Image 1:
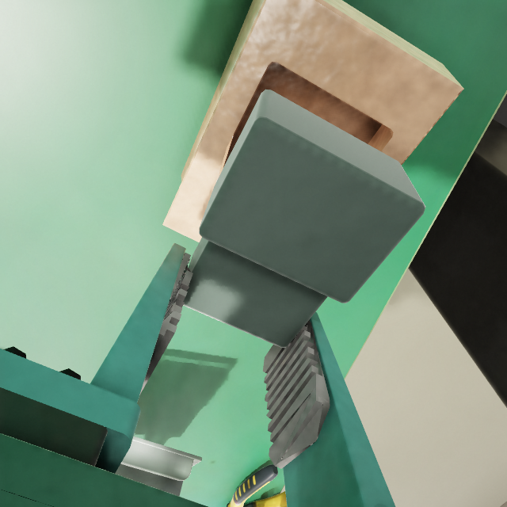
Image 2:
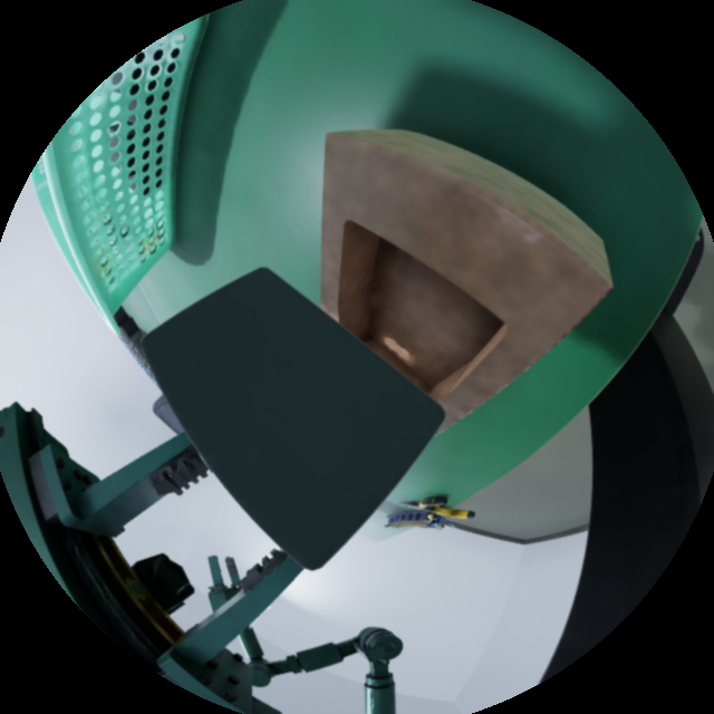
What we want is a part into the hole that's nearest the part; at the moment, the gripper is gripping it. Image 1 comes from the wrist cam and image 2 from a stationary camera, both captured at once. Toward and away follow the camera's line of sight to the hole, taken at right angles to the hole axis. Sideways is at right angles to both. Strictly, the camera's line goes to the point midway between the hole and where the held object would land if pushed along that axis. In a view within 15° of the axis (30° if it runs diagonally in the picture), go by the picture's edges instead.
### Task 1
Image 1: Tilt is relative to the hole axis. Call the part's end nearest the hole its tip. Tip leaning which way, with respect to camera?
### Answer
Away from the camera.
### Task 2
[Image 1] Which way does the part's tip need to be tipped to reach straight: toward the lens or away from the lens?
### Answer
Toward the lens, by 5°.
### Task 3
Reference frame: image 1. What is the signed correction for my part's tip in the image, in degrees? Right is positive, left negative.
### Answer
3°
